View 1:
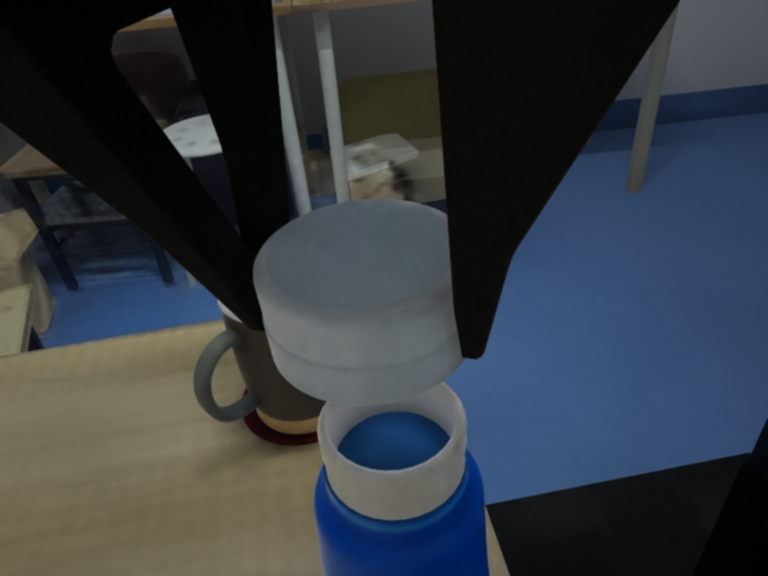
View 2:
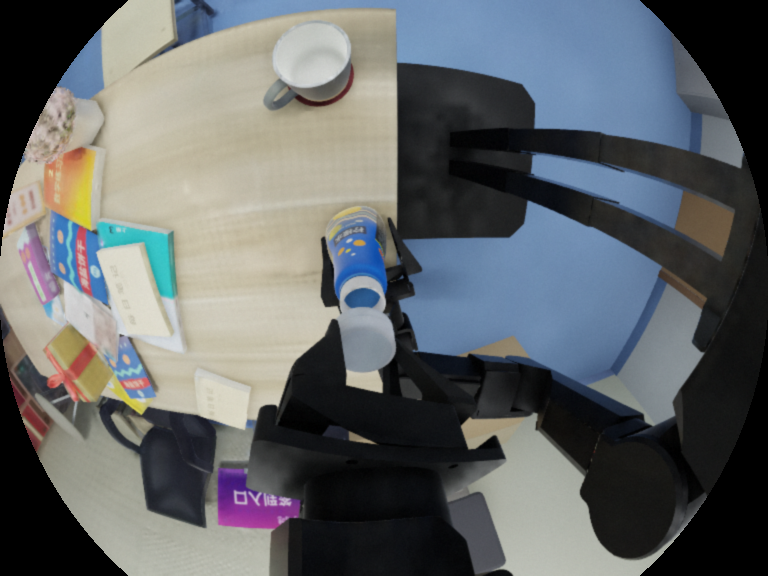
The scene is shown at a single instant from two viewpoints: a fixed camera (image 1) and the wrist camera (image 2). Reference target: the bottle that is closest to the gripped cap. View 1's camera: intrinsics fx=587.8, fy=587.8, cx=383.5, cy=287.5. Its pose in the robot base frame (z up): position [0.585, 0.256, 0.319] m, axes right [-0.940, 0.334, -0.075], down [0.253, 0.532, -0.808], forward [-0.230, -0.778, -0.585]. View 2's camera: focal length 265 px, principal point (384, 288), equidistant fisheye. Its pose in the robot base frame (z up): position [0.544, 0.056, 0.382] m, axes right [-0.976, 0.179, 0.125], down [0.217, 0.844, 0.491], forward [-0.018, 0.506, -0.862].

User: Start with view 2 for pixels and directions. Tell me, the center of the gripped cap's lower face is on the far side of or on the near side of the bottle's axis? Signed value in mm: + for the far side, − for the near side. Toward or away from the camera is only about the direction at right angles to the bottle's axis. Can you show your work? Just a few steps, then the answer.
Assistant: View 2: leading end at (362, 331), bottle at (362, 305)
View 1: leading end at (372, 331), bottle at (391, 416)
Let g be the gap along the axis, d the offset away from view 2's camera, and s the offset to the right in view 2
s ≈ -2.3 mm
In view 2 it looks 17.5 mm out along the axis: 0.55 g + 0.84 d + 0.01 s = 17.5
In view 1 it looks 17.2 mm out along the axis: 0.67 g - 0.74 d + 0.1 s = 17.2
Solving: g = 28.5 mm, d = 2.2 mm
=> 2.2

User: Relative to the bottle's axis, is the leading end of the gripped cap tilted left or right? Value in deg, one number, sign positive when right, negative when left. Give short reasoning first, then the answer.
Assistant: Leading end at (362, 331)
20 mm back along its center line: (363, 352)
If it were straight, that would be at (364, 351)
The difference has a component of 0.5 px left
At about 1.63 px/mm, that's 0.5 / 1.63 = 0.3 mm
Its back end leans asin(0.3 / 20) = 1° that way, so its leading end points right
=> 1

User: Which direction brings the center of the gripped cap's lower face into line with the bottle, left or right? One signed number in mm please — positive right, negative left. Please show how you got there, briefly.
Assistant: Leading end at (362, 331), bottle at (362, 305)
Gap along the axis ≈ 28.6 mm
Pushed straight on, it lands at (360, 308)
Its miss has a component of 3.0 px left
Scale that way ≈ 1.31 px/mm
Offset = 3.0 / 1.31 = 2.3 mm
=> 2.3
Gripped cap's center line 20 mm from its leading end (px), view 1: (361, 248)
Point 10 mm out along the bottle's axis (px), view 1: (388, 386)
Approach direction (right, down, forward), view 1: [0.07, 0.81, 0.58]
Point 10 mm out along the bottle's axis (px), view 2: (363, 312)
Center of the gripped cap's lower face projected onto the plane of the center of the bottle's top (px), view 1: (383, 425)
